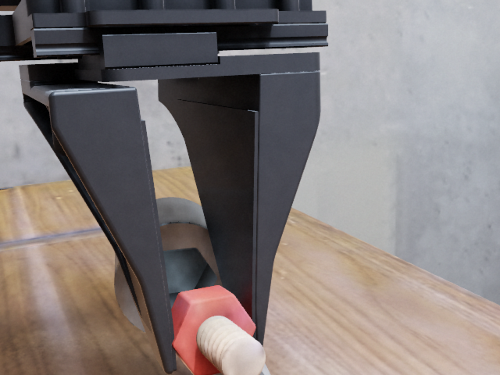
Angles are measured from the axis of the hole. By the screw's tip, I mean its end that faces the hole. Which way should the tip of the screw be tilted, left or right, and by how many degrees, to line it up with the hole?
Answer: Right, 13 degrees
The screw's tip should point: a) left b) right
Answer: b
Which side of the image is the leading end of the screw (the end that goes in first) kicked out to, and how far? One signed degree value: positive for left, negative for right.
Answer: 13°
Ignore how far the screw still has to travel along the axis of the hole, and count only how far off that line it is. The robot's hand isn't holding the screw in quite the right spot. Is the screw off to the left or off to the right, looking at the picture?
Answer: It's off to the right.
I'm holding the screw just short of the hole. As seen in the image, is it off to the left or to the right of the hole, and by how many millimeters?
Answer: To the right, 4 mm
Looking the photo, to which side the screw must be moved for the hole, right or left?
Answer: Left
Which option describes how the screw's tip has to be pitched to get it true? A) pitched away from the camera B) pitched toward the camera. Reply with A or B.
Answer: B
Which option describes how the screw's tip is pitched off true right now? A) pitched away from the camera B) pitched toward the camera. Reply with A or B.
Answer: A
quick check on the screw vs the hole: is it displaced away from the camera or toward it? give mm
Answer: away from the camera, 2 mm
